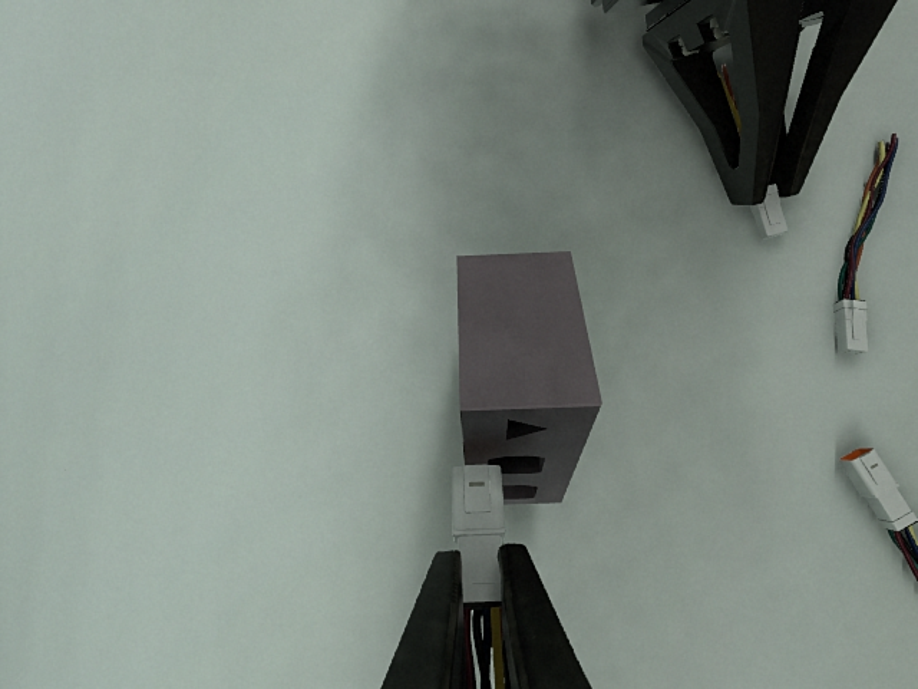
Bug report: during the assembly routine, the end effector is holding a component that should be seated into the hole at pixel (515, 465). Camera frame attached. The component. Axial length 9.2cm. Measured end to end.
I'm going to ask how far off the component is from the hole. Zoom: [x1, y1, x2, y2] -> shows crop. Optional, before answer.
[230, 310, 600, 680]
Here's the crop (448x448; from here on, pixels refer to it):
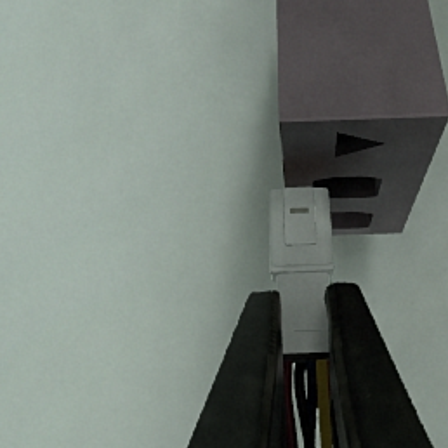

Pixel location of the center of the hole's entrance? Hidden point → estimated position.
(346, 188)

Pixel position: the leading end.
(298, 194)

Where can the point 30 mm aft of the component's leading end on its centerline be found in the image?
(307, 383)

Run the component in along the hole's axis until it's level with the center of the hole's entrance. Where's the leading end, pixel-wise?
(297, 169)

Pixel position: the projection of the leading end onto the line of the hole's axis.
(348, 212)

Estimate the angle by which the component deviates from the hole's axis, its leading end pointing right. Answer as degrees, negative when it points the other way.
0

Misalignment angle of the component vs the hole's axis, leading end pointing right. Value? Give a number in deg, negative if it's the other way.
0

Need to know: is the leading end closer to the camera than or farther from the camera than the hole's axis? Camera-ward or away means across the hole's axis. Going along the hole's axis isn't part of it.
closer
